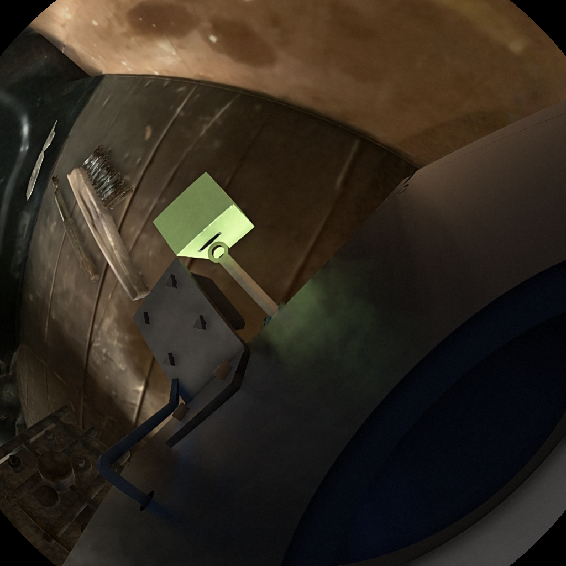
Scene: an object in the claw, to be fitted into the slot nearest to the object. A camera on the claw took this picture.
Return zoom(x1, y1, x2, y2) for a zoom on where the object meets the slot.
zoom(170, 200, 270, 300)
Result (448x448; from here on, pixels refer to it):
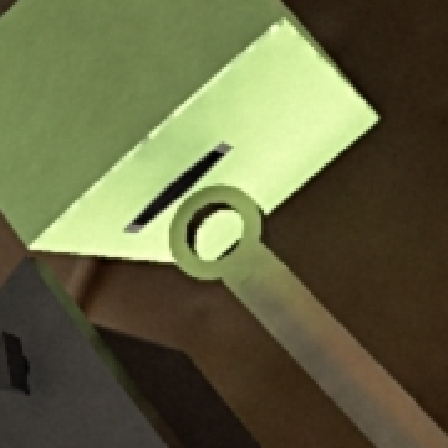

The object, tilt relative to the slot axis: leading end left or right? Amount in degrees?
4 deg left

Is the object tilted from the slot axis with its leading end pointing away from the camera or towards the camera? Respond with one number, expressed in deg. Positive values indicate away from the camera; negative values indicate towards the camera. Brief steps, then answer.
If it were straight, the object would be seen about 74° from end-on
It's seen about 60° from end-on
Its rear end leans 74 - 60 = 14° towards the camera, so its leading end points away from the camera
Final answer: 14
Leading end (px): (189, 203)
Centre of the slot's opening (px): (178, 188)
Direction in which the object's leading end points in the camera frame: [-0.69, -0.69, 0.21]
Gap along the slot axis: 3.5 mm
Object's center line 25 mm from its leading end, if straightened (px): (278, 315)
